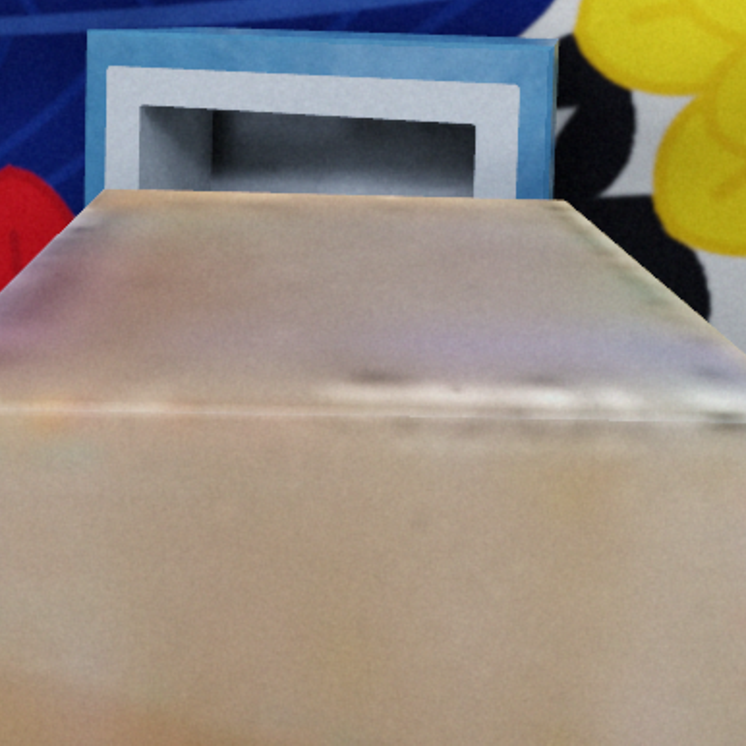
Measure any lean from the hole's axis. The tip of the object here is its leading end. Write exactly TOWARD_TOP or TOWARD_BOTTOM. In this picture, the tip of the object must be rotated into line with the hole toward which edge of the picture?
TOWARD_BOTTOM

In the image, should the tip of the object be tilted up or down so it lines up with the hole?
down

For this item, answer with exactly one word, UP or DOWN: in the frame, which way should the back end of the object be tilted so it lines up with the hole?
UP

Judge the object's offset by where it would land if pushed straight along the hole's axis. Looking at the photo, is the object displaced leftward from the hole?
No

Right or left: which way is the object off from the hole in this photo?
It's off to the right.

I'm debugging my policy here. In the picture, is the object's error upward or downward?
Downward

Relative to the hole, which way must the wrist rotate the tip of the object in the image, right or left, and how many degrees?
Right, 16 degrees

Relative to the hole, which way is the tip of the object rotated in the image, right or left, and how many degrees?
Left, 16 degrees

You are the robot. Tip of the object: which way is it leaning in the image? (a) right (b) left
b
